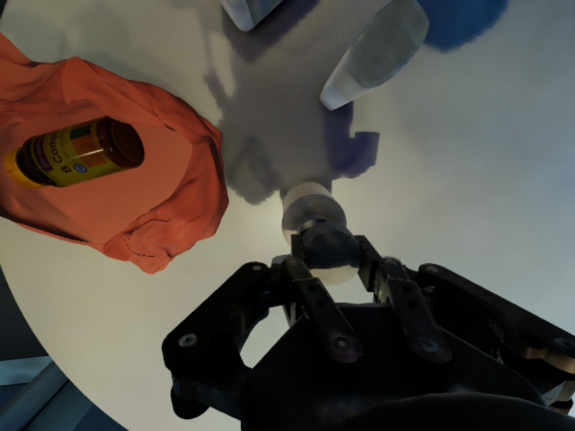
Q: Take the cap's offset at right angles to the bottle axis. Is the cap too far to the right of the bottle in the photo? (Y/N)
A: Y
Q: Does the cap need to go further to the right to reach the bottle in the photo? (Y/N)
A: N
